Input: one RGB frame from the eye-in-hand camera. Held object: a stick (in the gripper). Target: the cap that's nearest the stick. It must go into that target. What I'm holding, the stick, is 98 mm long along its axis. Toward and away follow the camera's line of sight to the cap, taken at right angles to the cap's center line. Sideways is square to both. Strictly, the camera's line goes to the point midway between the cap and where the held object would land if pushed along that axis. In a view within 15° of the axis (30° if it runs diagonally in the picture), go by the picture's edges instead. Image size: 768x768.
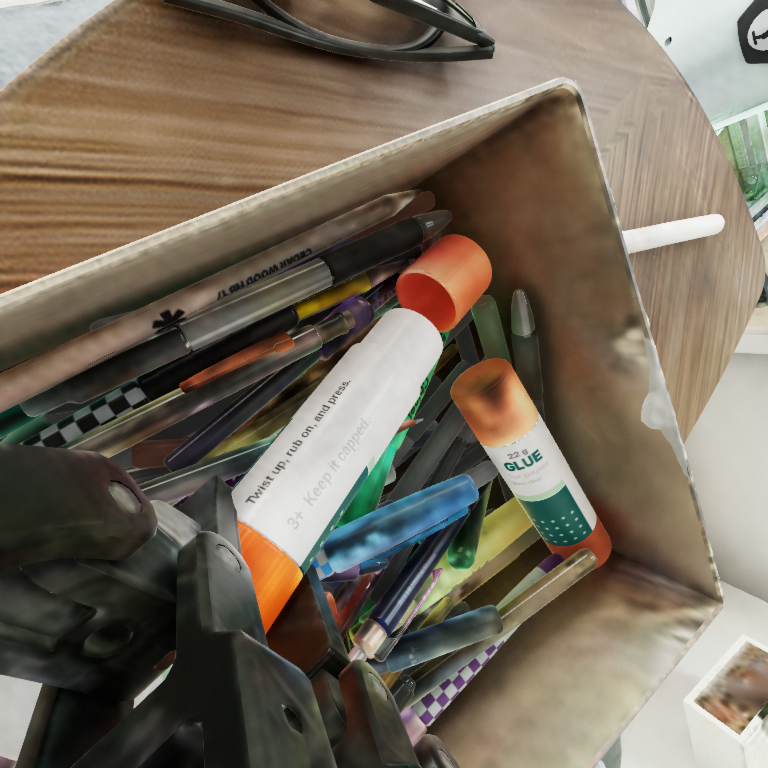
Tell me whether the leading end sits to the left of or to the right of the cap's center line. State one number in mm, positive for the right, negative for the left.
4.3
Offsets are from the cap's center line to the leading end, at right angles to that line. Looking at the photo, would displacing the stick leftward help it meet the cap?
Yes
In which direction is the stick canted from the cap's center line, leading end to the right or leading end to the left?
Left
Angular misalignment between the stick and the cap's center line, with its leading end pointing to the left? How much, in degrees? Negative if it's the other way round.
5
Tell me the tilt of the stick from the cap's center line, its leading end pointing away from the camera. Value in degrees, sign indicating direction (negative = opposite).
5
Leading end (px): (411, 336)
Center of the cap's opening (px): (425, 302)
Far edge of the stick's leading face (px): (396, 352)
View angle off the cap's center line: 51°
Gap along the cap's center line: 14.9 mm
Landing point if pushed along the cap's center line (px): (434, 311)
